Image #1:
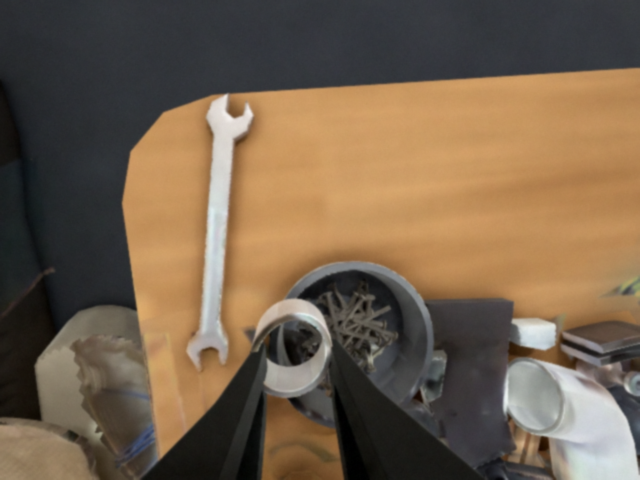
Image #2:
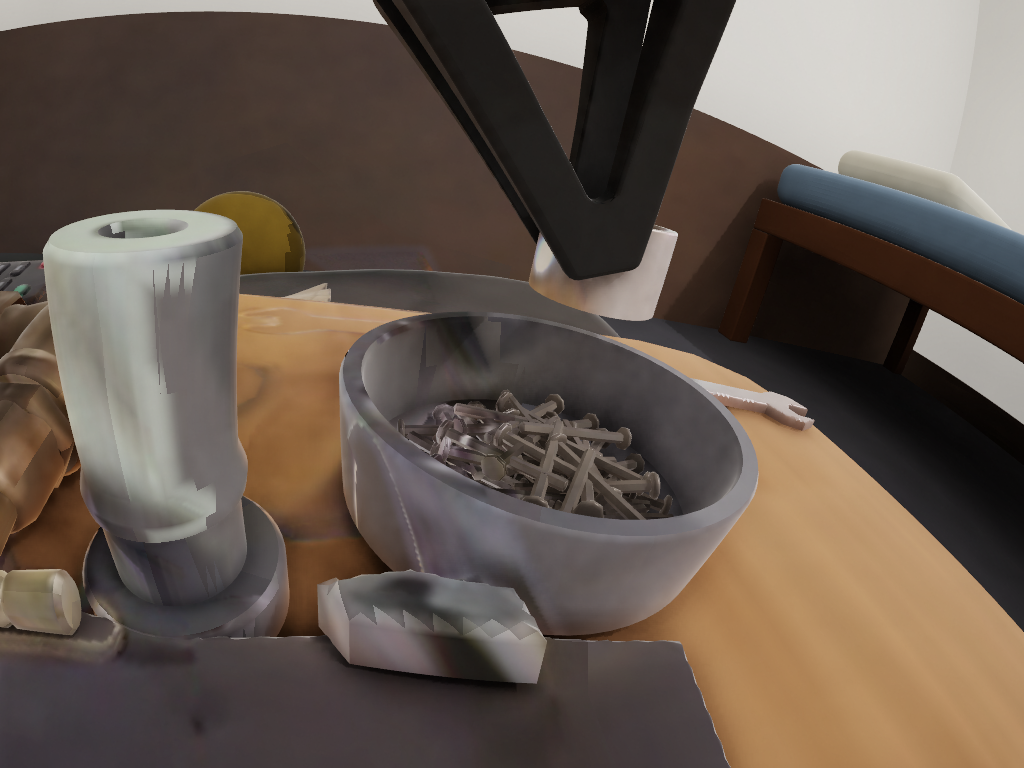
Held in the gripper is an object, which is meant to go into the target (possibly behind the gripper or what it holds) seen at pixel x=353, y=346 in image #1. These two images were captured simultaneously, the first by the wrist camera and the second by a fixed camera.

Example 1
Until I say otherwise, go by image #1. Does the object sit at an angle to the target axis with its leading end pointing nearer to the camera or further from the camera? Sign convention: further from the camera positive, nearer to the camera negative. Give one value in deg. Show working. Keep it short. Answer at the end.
If it were straight, the object would be seen about 20° from end-on
It's seen about 21° from end-on
Its rear end leans 21 - 20 = 1° further from the camera, so its leading end points nearer to the camera
=> -1
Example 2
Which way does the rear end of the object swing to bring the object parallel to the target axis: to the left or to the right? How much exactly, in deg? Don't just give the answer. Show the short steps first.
Leading end at (291, 334)
10 mm back along its center line: (291, 344)
If it were straight, that would be at (291, 344)
The difference has a component of 0.3 px to the left
At about 2.78 px/mm, that's 0.3 / 2.78 = 0.1 mm
Its rear end leans asin(0.1 / 10) = 1° that way, so its leading end points to the right
=> right, 1°
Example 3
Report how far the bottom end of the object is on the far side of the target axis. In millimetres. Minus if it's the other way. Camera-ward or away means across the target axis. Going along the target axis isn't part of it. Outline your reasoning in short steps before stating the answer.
Image #1: leading end at (291, 334), target at (353, 346)
Image #2: leading end at (591, 296), target at (559, 389)
Let g be the gap along the axis, d the offset away from image #1's camera, and s the offset to the right in image #1
s ≈ -23.6 mm
In image #1 it looks -16.1 mm out along the axis: 0.44 g + 0.88 d + 0.18 s = -16.1
In image #2 it looks 22.1 mm out along the axis: 0.91 g - 0.25 d - 0.33 s = 22.1
Solving: g = 10.6 mm, d = -18.8 mm
=> -18.8
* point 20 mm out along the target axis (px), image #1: (366, 368)
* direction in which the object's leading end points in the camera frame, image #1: [-0.10, -0.04, 0.99]
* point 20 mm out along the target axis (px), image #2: (589, 283)
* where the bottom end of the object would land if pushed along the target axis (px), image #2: (579, 338)
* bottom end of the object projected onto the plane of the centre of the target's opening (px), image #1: (291, 325)
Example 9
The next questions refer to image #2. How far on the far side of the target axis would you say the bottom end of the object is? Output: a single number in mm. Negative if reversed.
+30.1
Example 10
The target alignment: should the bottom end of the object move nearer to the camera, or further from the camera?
nearer
